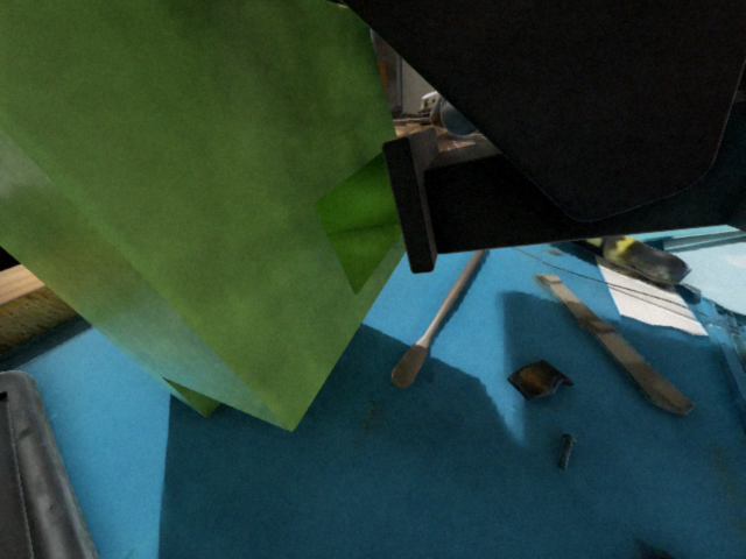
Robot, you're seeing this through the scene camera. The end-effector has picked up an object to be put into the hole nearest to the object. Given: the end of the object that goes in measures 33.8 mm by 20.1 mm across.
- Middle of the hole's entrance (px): x=374, y=213
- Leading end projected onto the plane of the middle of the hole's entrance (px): x=366, y=200
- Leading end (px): x=416, y=189
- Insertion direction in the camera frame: [-0.85, 0.02, 0.53]
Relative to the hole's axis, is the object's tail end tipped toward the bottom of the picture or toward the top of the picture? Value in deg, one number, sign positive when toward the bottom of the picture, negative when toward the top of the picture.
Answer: -1
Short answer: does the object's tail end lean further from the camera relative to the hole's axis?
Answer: Yes
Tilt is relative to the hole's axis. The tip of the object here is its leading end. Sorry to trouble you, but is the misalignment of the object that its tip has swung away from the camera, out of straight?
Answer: No
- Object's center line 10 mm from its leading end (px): x=471, y=176
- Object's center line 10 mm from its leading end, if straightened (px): x=470, y=177
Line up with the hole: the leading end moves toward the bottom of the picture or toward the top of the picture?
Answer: Down
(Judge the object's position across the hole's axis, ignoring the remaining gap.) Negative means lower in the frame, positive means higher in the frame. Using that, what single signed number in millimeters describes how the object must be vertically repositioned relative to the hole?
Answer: -3.1 mm
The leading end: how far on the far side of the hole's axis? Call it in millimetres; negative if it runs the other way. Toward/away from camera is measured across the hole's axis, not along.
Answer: -2.4
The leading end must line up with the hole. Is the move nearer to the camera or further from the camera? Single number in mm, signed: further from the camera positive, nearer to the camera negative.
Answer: 2.4
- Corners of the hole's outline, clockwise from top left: x=310, y=198, x=388, y=147, x=409, y=221, x=355, y=296
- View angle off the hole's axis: 60 deg
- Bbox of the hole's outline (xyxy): [310, 147, 409, 296]
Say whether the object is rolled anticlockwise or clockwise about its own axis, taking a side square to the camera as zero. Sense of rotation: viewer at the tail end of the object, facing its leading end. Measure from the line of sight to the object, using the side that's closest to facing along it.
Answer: Anticlockwise
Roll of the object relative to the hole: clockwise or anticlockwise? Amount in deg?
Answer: 7 deg clockwise
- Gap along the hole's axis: 11.7 mm
